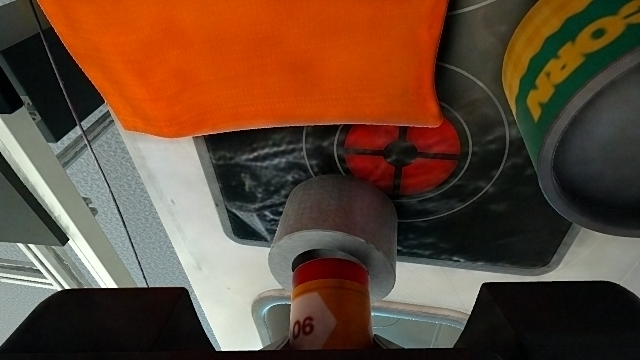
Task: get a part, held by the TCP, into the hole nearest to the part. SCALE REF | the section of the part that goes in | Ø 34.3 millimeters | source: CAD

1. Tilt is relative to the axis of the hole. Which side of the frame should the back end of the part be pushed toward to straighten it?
Left
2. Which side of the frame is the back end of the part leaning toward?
Right
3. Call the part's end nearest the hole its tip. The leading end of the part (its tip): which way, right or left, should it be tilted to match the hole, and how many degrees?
Right, 10°
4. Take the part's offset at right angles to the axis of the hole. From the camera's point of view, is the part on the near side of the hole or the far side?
The near side.
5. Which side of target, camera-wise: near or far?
Near.
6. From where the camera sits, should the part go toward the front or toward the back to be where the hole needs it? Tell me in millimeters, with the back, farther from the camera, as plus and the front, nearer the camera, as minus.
+6 mm
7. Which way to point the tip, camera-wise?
Away from the camera.
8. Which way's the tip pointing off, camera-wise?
Toward the camera.
